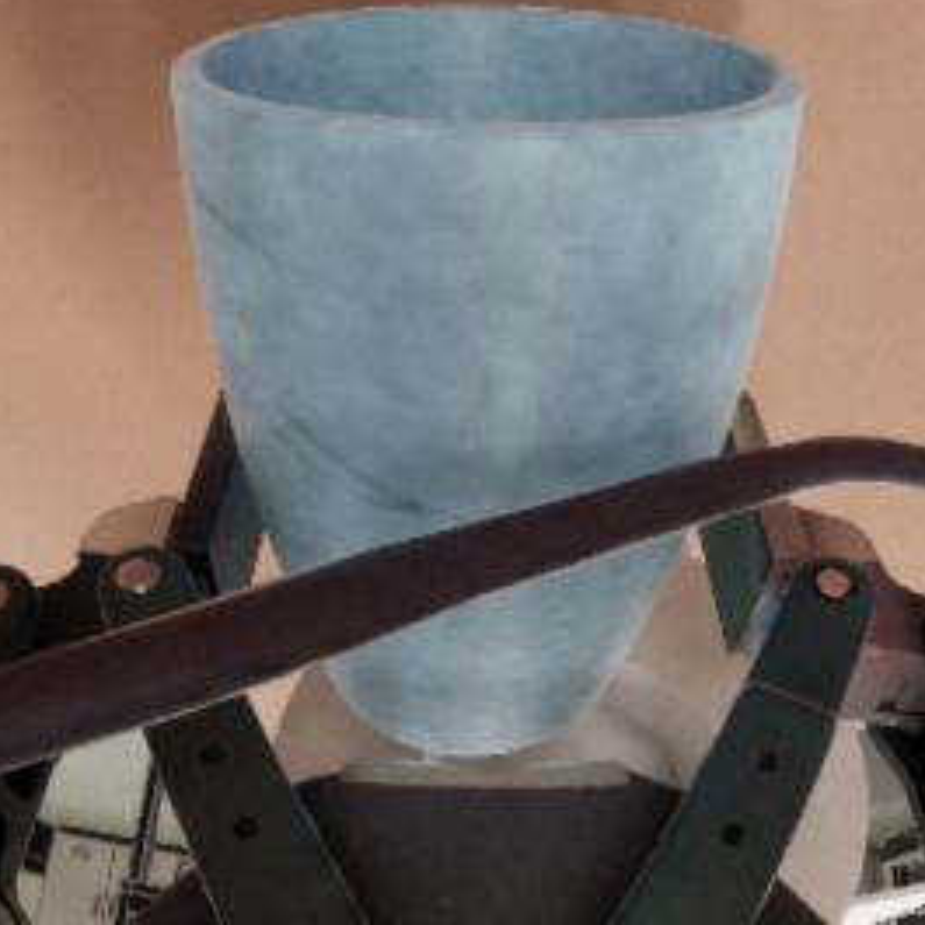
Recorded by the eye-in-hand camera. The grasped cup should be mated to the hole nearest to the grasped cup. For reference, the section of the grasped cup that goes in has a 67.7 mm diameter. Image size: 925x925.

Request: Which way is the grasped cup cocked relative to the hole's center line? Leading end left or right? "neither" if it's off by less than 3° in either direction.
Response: Right
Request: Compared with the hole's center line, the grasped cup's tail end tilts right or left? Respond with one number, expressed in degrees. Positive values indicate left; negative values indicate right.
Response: 4
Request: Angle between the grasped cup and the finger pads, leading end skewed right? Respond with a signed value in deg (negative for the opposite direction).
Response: -1
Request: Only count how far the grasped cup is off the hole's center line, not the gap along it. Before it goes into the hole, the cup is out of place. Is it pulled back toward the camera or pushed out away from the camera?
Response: Pushed out
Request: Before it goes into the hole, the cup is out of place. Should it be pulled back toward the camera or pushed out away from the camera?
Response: Pulled back
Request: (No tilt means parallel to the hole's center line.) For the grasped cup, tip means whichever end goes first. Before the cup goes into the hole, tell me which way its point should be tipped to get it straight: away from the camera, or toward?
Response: Away
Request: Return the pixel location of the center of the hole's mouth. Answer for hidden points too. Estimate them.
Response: (577, 789)
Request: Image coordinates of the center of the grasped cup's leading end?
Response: (469, 643)
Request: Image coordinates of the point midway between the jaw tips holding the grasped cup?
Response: (479, 398)
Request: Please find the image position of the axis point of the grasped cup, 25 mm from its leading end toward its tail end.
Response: (474, 545)
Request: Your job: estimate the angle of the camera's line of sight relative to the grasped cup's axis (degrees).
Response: 41°
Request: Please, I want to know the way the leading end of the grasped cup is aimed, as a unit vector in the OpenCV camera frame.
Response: [0.00, 0.91, 0.40]
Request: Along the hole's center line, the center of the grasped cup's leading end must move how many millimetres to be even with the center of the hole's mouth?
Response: Hard to tell from this far: probably 40 to 62 mm. A closer look would settle it.
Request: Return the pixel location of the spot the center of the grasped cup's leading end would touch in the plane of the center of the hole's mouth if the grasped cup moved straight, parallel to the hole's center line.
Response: (465, 725)
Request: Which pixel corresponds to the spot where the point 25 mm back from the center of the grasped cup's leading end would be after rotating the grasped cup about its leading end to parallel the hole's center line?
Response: (472, 582)
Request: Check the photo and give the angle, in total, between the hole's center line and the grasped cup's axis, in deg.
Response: 18°
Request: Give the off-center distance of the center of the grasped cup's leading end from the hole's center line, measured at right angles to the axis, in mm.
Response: 29.9 mm
